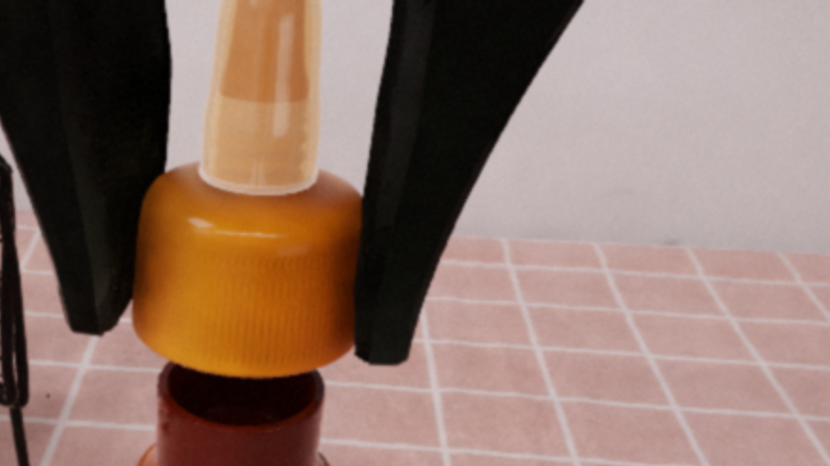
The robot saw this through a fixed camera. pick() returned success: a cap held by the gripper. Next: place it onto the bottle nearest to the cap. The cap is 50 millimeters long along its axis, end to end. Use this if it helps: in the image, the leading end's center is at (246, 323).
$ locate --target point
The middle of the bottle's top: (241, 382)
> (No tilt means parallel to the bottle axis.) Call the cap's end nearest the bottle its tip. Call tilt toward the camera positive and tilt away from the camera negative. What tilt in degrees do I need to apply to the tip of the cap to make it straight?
-4°

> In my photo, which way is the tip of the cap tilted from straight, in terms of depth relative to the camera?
Toward the camera

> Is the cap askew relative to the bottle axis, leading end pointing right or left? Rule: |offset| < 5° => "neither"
neither
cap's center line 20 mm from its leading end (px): (253, 188)
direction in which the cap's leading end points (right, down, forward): [-0.05, 0.89, 0.46]
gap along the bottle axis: 10.0 mm
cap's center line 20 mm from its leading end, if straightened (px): (252, 191)
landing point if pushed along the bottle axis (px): (243, 382)
